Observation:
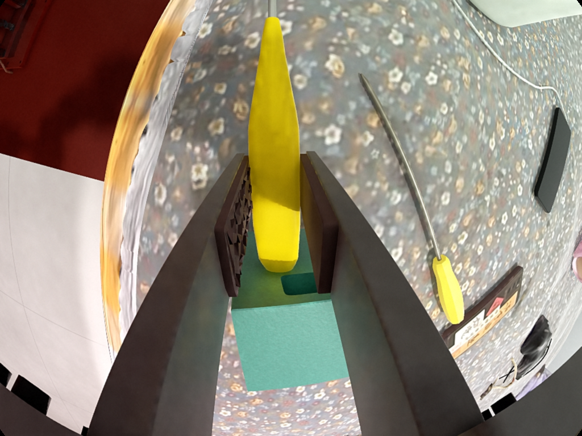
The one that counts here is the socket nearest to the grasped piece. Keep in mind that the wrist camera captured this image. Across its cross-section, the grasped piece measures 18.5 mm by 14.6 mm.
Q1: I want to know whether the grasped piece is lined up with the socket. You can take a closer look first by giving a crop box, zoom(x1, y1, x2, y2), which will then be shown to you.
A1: zoom(220, 110, 440, 330)
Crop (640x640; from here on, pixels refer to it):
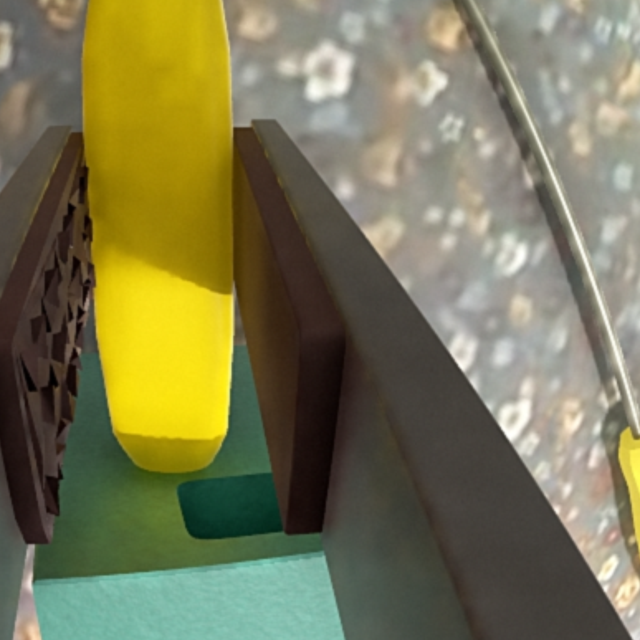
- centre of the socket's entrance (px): [253, 502]
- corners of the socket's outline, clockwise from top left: [173, 481], [306, 468], [341, 523], [189, 542]
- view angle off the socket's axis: 59 degrees
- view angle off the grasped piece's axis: 53 degrees
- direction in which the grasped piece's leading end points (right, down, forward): [0.01, 0.89, 0.45]
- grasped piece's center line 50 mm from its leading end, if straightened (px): [161, 122]
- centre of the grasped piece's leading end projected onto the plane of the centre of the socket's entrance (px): [173, 462]
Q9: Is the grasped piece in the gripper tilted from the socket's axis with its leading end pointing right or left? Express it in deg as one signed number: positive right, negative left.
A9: 0
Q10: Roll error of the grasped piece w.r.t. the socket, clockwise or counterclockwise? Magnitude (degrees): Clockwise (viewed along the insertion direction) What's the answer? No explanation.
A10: clockwise, 11 degrees
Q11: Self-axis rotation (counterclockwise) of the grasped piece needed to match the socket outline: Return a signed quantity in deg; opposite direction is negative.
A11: 11
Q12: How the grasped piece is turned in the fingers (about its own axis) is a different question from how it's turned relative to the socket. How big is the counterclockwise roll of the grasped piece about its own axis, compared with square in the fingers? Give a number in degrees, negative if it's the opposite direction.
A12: -5
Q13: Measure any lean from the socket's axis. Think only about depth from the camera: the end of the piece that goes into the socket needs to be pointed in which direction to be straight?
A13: Toward the camera
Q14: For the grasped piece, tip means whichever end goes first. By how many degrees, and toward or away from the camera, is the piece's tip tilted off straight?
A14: 11 degrees, away from the camera.
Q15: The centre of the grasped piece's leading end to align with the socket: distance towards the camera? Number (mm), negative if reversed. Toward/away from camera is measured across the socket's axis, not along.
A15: 12.9
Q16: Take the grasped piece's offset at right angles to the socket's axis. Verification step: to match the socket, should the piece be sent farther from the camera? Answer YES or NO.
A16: NO
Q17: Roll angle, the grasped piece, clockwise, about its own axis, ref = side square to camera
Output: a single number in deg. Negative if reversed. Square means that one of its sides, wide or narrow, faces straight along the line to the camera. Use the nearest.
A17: 5
